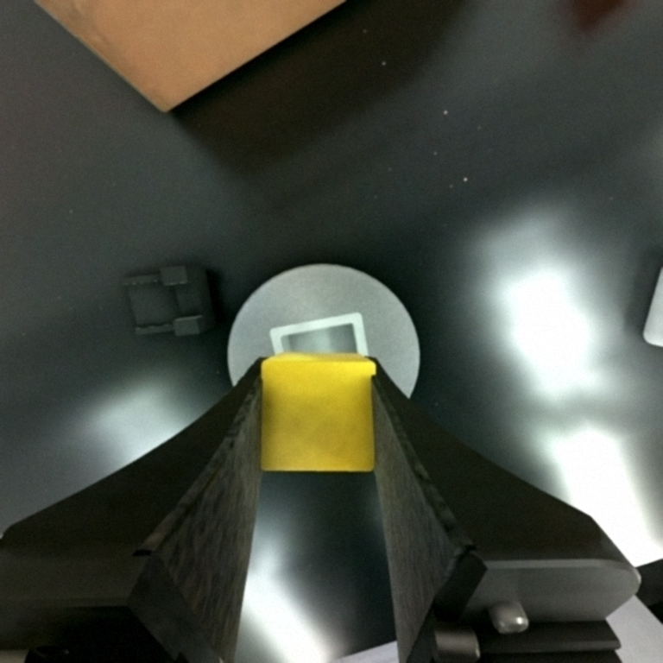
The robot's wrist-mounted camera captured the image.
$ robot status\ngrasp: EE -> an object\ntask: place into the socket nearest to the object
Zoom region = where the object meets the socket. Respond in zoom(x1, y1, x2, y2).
zoom(220, 270, 430, 480)
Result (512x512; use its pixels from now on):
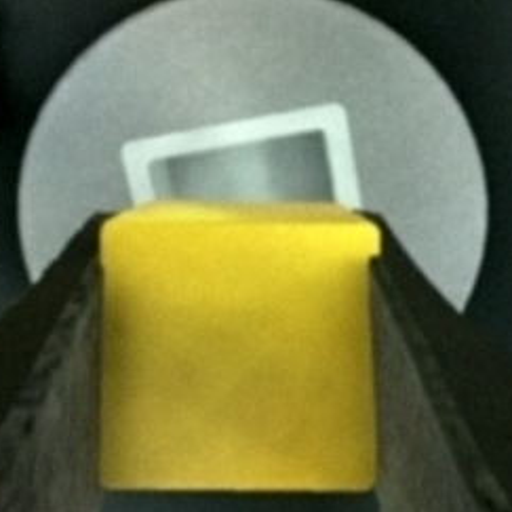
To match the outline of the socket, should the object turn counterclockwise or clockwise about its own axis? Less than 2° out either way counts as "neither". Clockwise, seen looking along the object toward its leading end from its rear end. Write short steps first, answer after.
Across its leading end, its midline runs from (141,299) to (346,301)
Matched to the socket, that would run from (143,320) to (344,280)
So it's rolled about 12° clockwise
Final answer: Counterclockwise
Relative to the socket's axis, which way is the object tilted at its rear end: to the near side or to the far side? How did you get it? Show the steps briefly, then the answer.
If it were straight, the object would be seen about 25° from end-on
It's seen about 13° from end-on
Its rear end leans 25 - 13 = 12° to the near side, so its leading end points to the far side
Final answer: Near side
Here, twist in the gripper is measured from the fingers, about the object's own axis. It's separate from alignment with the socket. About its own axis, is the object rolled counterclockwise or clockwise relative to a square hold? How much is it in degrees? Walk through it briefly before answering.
Across its leading end, its midline runs from (141,299) to (346,301)
Square in the fingers, that would run from (141,301) to (346,299)
So it's rolled about 1° clockwise
Final answer: Clockwise, 1°
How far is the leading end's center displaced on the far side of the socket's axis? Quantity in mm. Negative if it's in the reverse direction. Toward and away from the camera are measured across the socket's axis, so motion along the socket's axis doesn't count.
4.6
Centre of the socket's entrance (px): (252,226)
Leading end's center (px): (244,300)
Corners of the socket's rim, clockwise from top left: (145,160), (325,126), (353,290), (183,320)
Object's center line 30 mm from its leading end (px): (238,353)
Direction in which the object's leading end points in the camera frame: [-0.02, 0.00, 1.00]
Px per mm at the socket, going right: 4.8
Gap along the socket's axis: 25.9 mm
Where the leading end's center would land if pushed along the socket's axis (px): (249,247)
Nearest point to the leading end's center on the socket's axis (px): (246,275)
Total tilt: 12°
